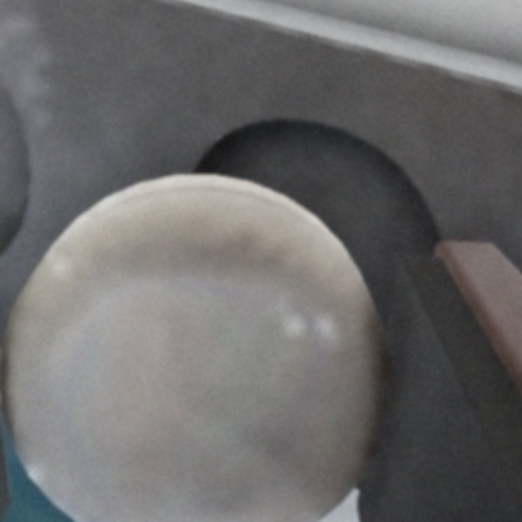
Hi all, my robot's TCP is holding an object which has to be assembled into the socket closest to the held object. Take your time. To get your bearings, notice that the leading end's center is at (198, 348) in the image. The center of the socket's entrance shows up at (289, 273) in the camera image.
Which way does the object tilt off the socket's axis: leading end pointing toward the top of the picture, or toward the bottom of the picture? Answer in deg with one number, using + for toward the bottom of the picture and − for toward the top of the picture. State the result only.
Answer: 5
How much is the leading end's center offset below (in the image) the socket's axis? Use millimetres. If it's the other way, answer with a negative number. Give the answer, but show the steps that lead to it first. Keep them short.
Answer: Leading end at (198, 348), socket at (289, 273)
Gap along the axis ≈ 29.1 mm
Pushed straight in, it lands at (288, 249)
Its miss has a component of 23.7 px toward the top of the picture
Scale that way ≈ 7.74 px/mm
Offset = 23.7 / 7.74 = 3.1 mm
Answer: -3.1
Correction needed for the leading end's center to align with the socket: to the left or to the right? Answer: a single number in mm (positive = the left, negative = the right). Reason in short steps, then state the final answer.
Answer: Leading end at (198, 348), socket at (289, 273)
Gap along the axis ≈ 29.1 mm
Pushed straight in, it lands at (288, 249)
Its miss has a component of 2.8 px to the left
Scale that way ≈ 7.95 px/mm
Offset = 2.8 / 7.95 = 0.4 mm
Answer: -0.4
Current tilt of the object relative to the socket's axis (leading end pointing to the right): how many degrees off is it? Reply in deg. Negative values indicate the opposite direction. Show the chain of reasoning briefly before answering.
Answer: Leading end at (198, 348)
10 mm back along its center line: (194, 395)
If it were straight, that would be at (152, 399)
The difference has a component of 39.6 px to the right
At about 11.57 px/mm, that's 39.6 / 11.57 = 3.4 mm
Its tail end leans asin(3.4 / 10) = 20° that way, so its leading end points to the left
Answer: -20
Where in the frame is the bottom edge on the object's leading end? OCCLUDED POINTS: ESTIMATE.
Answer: (197, 496)
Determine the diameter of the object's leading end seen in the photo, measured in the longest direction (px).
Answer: 347
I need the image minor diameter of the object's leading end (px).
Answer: 322
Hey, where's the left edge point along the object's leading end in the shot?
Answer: (25, 341)
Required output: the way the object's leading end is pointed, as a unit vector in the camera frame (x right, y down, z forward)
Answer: [0.03, -0.40, 0.91]
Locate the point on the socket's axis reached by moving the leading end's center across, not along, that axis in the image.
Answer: (201, 378)
